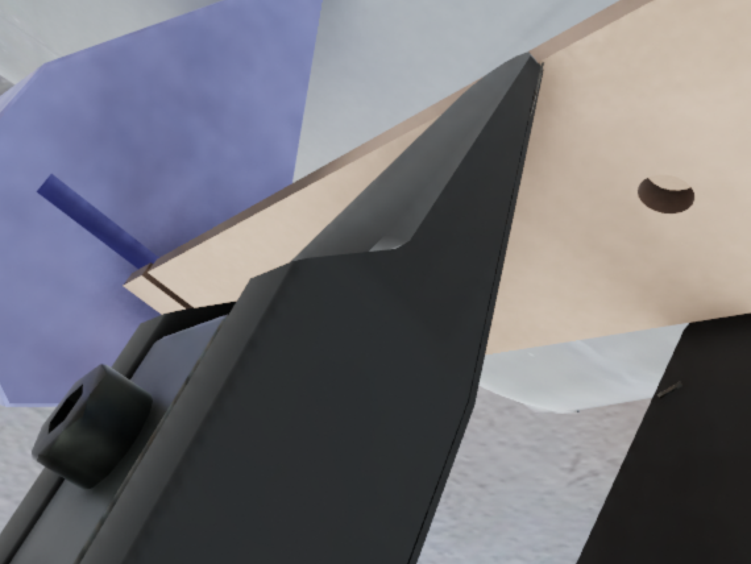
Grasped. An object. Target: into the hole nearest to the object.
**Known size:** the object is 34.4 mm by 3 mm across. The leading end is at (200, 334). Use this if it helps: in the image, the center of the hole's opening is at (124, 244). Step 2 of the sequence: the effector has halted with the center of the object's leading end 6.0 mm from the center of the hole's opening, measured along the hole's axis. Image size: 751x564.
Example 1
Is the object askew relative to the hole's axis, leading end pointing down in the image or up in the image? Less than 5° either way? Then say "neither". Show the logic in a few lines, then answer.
Leading end at (200, 334)
50 mm back along its center line: (348, 286)
If it were straight, that would be at (367, 343)
The difference has a component of 57.5 px up in the image
At about 7.03 px/mm, that's 57.5 / 7.03 = 8.2 mm
Its rear end leans asin(8.2 / 50) = 9° that way, so its leading end points down in the image
So: Down
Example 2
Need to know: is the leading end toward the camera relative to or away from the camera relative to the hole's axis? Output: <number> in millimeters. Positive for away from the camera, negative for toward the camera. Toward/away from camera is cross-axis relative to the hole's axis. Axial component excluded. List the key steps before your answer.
Leading end at (200, 334), hole at (124, 244)
Gap along the axis ≈ 6.0 mm
Pushed straight in, it lands at (186, 333)
Its miss has a component of 58.3 px away from the camera
Scale that way ≈ 4.93 px/mm
Offset = 58.3 / 4.93 = 11.8 mm
So: 11.8
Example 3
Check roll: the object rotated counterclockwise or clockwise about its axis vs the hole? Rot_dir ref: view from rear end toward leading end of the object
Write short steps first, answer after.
Across its leading end, its midline runs from (127, 279) to (267, 383)
Matched to the hole, that would run from (124, 282) to (269, 380)
So it's rolled about 3° clockwise
So: Clockwise
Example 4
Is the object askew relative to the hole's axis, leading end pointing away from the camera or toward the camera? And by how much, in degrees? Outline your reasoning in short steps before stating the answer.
If it were straight, the object would be seen about 28° from end-on
It's seen about 25° from end-on
Its rear end leans 28 - 25 = 3° toward the camera, so its leading end points away from the camera
So: Away, 3°
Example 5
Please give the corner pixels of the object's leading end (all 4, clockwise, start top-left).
(131, 273), (271, 377), (264, 390), (122, 285)
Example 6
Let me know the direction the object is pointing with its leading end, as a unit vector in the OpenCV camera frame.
[-0.61, 0.19, 0.77]
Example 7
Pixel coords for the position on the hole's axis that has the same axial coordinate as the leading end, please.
(138, 242)
